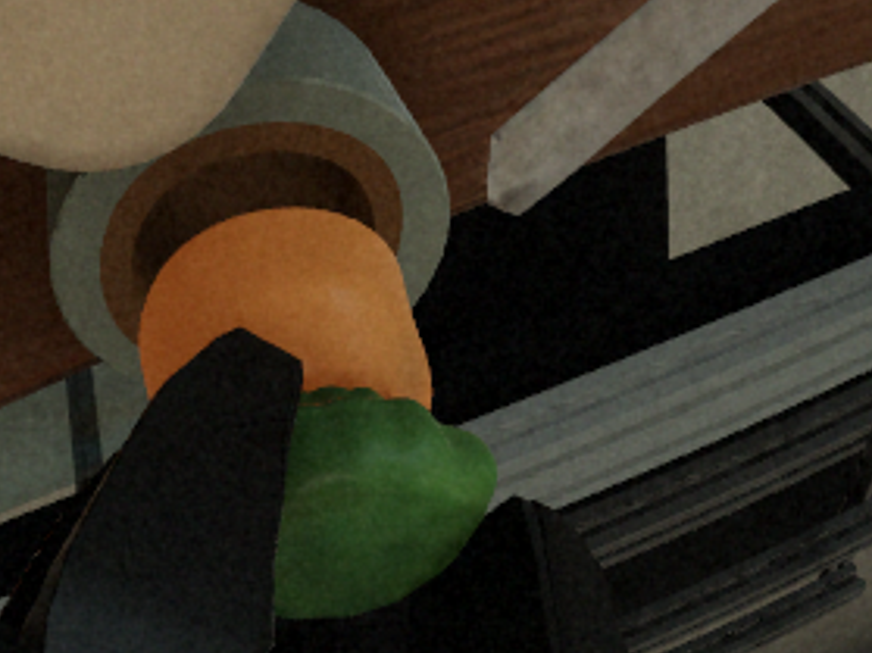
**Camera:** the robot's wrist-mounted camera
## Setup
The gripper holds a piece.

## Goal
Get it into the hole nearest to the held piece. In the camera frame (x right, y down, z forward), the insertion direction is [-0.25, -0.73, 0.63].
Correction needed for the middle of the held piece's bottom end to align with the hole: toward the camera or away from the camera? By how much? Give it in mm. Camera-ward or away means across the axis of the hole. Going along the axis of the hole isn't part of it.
7.9 mm away

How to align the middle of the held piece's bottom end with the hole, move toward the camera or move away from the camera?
away

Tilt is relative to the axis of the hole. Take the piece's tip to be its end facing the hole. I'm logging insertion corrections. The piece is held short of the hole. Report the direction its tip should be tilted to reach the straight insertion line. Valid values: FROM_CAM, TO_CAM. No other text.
TO_CAM

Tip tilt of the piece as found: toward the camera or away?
As found, the tip is tilted 9° away from the camera.

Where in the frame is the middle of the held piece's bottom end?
(275,328)

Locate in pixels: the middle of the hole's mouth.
(257,259)

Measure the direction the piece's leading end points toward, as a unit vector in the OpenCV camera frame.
[-0.23, -0.62, 0.75]

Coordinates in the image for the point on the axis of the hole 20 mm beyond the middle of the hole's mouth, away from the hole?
(284,344)

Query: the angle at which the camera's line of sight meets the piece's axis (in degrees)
37

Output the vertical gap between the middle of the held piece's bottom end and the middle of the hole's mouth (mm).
23.9

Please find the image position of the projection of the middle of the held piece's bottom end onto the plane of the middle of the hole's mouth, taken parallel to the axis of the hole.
(243,224)

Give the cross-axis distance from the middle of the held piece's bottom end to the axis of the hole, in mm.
7.9
